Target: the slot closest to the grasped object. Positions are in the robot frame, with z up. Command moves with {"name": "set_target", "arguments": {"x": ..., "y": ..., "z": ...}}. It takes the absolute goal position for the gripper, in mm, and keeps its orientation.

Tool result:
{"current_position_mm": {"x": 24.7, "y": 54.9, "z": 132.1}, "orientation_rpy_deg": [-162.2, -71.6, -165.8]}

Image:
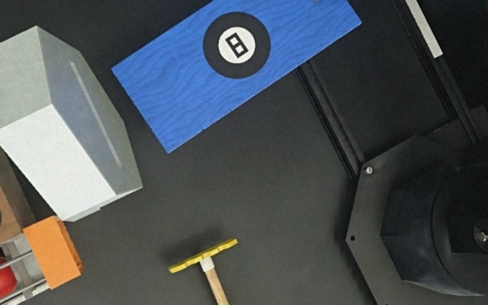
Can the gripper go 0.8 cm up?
{"name": "set_target", "arguments": {"x": 24.7, "y": 54.9, "z": 140.1}}
